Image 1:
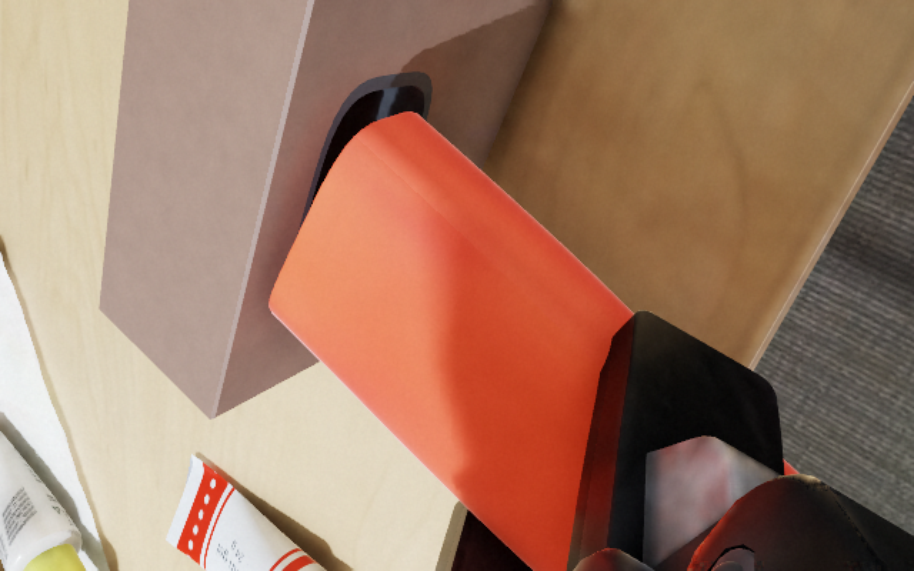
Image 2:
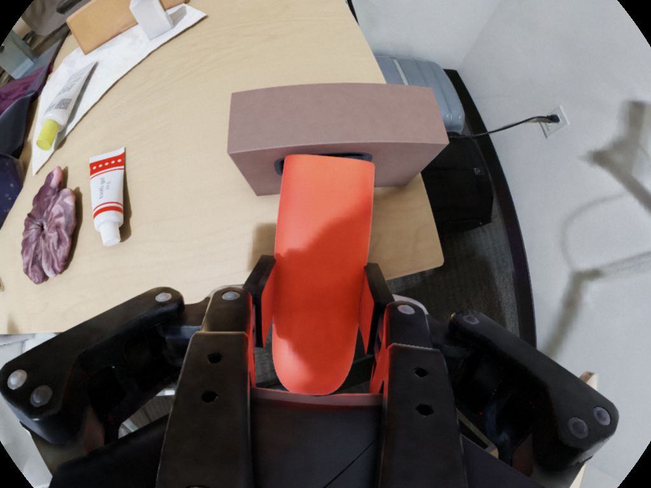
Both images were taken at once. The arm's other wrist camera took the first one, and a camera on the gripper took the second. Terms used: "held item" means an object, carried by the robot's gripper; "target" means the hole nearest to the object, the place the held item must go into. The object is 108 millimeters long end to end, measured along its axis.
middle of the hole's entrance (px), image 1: [356, 202]
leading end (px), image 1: [338, 215]
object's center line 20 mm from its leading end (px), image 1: [429, 301]
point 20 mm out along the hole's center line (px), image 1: [443, 270]
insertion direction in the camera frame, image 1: [-0.75, -0.58, 0.33]
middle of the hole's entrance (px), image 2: [323, 164]
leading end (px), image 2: [329, 163]
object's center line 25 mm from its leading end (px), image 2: [324, 216]
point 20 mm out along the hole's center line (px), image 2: [327, 203]
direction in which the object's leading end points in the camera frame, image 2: [0.09, -1.00, 0.05]
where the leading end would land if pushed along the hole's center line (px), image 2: [328, 156]
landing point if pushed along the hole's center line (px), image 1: [323, 203]
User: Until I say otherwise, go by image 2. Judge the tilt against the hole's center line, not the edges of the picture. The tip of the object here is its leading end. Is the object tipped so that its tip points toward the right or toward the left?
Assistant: Its tip points toward the right.
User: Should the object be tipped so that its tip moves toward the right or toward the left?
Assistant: Its tip should move toward the left.
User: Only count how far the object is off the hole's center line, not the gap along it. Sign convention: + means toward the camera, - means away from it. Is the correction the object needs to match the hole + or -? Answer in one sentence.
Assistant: The correction is -.
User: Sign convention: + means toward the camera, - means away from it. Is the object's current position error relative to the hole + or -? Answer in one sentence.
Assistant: The error is +.
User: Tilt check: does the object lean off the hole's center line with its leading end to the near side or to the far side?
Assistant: near side
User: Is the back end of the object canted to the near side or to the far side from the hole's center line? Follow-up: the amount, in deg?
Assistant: 4° to the far side
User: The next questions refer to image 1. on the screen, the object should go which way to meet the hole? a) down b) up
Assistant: b
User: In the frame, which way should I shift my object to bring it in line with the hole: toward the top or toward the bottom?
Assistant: top
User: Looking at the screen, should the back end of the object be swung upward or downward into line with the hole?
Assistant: upward
